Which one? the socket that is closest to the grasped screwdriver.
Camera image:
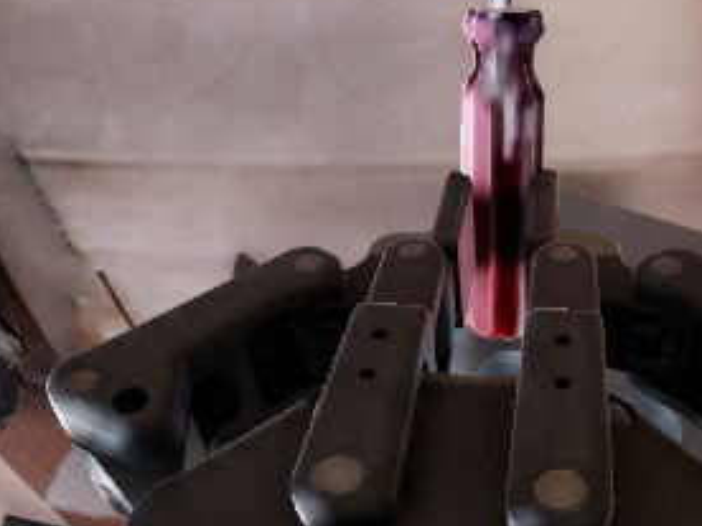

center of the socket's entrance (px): [515, 381]
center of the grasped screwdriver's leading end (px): [501, 326]
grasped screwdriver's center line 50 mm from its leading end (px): [500, 149]
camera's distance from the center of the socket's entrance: 19.0 cm
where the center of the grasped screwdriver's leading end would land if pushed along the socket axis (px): [503, 356]

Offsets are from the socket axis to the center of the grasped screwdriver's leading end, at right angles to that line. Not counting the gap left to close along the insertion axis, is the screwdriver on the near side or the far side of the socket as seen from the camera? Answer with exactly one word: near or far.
far

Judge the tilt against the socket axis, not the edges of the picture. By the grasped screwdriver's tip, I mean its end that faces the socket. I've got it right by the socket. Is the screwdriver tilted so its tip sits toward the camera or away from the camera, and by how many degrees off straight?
Tip toward the camera, 19°

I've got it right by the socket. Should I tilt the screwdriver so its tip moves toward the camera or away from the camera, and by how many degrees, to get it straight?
Tip away from the camera, 19°

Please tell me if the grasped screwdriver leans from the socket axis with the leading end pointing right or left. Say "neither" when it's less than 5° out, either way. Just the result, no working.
neither

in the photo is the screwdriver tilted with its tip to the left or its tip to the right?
left
